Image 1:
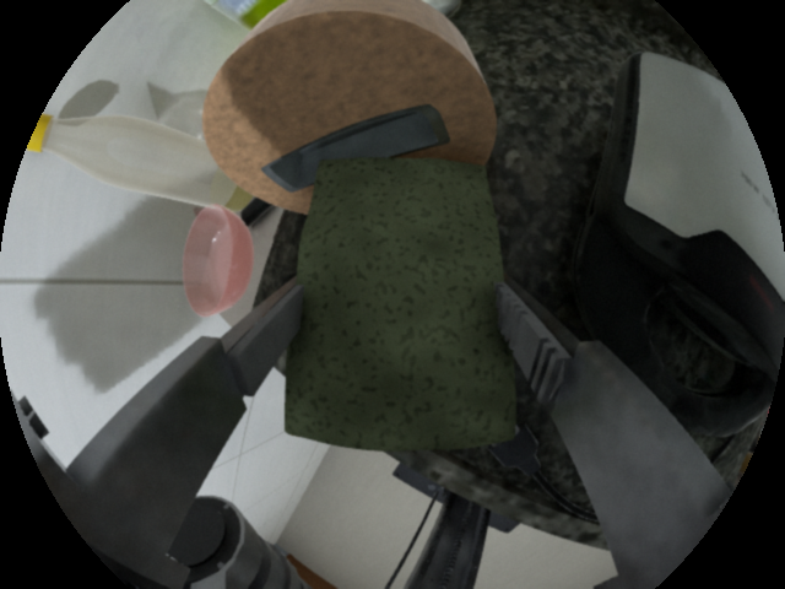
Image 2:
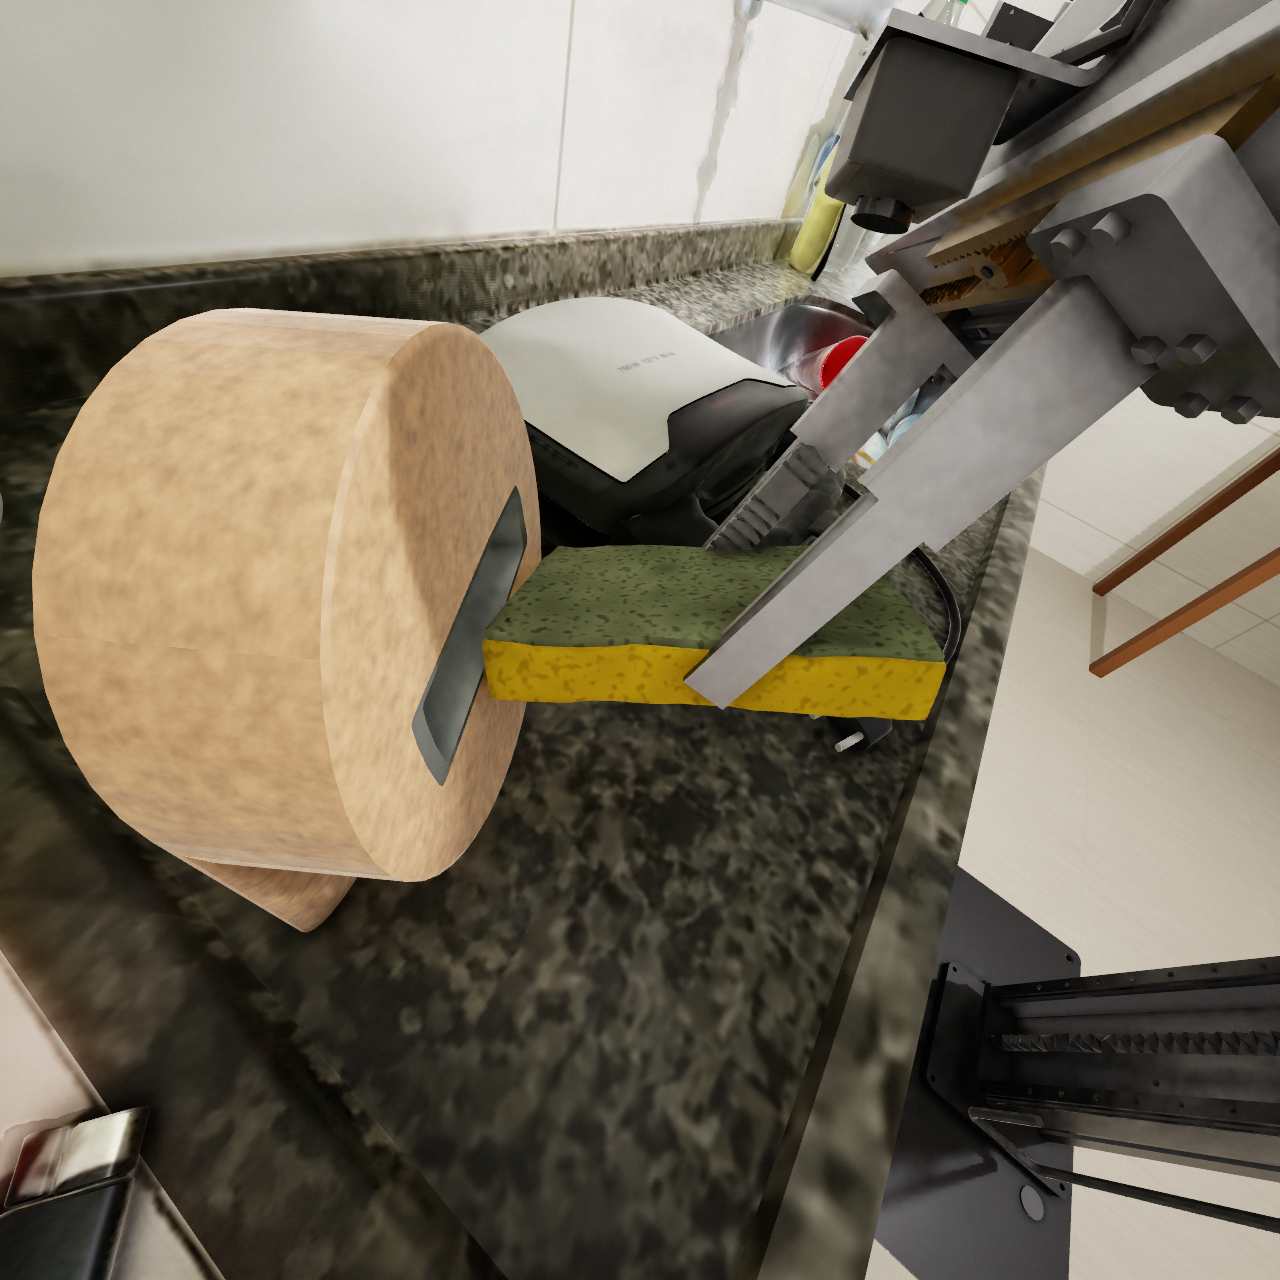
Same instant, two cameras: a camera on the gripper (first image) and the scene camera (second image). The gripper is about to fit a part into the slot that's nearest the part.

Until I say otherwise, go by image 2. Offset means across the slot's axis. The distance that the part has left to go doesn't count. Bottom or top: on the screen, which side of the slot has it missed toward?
top

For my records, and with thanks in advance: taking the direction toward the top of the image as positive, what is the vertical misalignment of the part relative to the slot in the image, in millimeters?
+2 mm

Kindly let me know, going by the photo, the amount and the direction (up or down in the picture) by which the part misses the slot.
Up, 2 mm

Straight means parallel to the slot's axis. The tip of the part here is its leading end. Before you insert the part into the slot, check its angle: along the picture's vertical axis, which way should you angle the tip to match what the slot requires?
Up

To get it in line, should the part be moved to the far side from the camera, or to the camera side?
To the camera side, 25 mm.

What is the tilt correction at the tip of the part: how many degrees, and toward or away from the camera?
3° toward the camera
